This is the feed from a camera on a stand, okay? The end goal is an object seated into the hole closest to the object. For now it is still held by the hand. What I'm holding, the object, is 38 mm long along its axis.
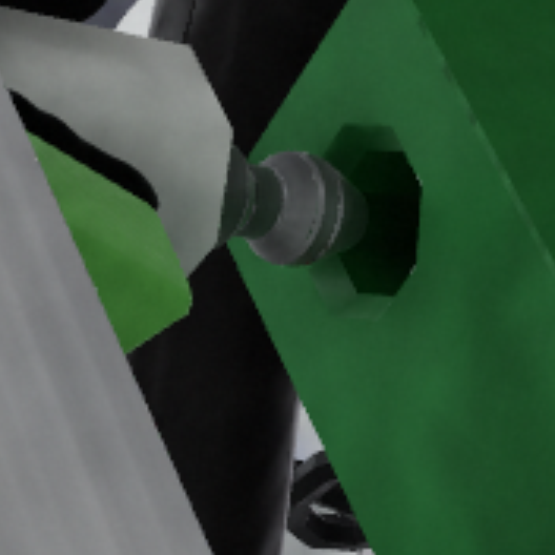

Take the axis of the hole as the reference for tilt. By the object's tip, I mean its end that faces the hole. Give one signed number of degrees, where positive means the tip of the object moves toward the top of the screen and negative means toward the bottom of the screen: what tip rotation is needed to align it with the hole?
5

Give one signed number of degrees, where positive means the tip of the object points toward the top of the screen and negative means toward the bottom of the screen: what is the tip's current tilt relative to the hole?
-5

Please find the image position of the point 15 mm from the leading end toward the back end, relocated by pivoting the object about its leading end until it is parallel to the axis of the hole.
(145, 207)

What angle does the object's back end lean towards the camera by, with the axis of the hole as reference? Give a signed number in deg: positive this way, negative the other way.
8

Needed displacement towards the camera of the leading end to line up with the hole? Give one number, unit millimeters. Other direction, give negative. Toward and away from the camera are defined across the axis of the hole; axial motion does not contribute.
0.1

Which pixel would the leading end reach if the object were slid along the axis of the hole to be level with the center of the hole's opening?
(360, 219)

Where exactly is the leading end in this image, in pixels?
(349, 219)

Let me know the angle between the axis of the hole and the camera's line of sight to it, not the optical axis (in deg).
54 degrees

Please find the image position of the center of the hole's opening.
(360, 221)

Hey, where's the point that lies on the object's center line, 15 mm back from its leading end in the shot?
(167, 186)

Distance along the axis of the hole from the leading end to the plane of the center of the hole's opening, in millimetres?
0.8 mm
